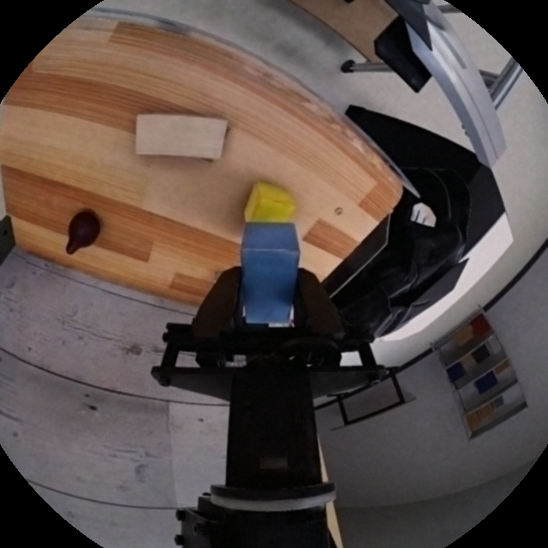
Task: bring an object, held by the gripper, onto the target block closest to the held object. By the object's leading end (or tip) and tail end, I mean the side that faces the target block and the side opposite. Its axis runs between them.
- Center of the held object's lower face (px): (268,261)
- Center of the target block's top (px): (271,218)
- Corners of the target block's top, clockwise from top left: (260,195), (297,206), (281,238), (246,231)
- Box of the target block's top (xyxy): [246, 195, 297, 238]
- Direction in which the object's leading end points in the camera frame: [-0.03, -0.68, 0.73]
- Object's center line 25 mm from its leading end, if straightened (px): (274,290)
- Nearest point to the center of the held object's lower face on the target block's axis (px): (279,246)
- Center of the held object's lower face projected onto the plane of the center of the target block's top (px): (262,232)
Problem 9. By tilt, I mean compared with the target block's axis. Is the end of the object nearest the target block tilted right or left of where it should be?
right
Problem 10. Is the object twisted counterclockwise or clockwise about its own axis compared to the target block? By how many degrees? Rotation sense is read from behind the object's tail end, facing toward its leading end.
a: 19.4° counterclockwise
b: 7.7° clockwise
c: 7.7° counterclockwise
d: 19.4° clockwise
a
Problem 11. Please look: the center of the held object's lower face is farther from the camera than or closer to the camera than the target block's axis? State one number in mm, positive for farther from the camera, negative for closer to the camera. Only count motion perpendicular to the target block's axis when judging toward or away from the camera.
10
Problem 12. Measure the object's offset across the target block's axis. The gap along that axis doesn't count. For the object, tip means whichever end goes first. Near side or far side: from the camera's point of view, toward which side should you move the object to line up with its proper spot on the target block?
Near side
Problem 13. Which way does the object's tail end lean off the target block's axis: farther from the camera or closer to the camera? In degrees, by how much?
Closer, 5.2°
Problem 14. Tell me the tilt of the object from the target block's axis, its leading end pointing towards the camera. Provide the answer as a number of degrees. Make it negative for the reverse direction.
-5.2
